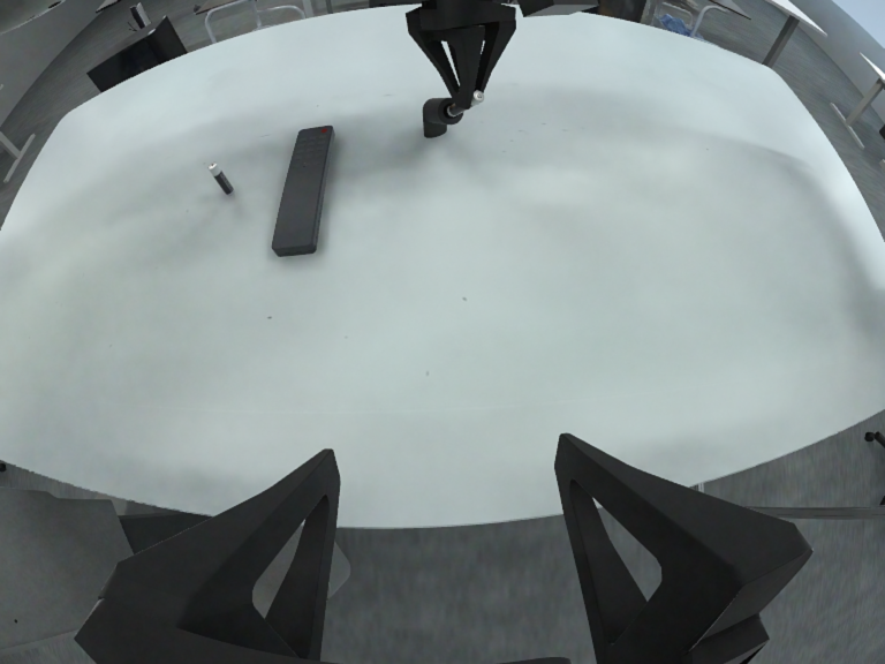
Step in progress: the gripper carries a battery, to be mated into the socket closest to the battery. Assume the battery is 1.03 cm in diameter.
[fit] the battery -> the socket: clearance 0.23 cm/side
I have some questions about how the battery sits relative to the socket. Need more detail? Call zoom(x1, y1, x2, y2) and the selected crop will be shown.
zoom(380, 60, 500, 180)
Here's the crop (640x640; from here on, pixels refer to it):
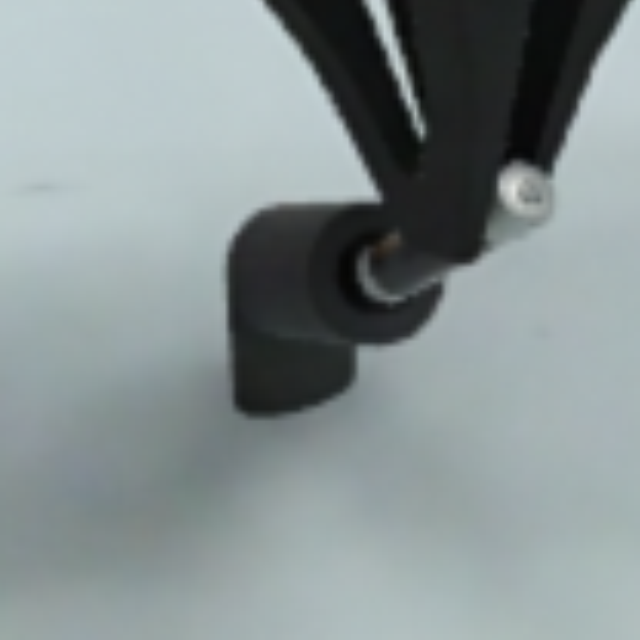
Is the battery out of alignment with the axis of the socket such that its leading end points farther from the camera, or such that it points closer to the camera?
Closer
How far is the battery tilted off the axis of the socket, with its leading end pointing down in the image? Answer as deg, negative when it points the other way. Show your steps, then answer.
Leading end at [383, 275]
30 mm back along its center line: [480, 219]
If it were straight, that would be at [467, 280]
The difference has a component of 61.1 px up in the image
At about 6.31 px/mm, that's 61.1 / 6.31 = 9.7 mm
Its tail end leans asin(9.7 / 30) = 19° that way, so its leading end points down in the image
=> 19
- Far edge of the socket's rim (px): [419, 275]
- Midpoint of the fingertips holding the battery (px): [466, 245]
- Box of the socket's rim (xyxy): [335, 230, 419, 316]
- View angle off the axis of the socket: 24°
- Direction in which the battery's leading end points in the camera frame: [-0.46, -0.20, 0.86]
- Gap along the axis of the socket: 2.7 mm
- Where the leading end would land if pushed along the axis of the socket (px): [376, 274]
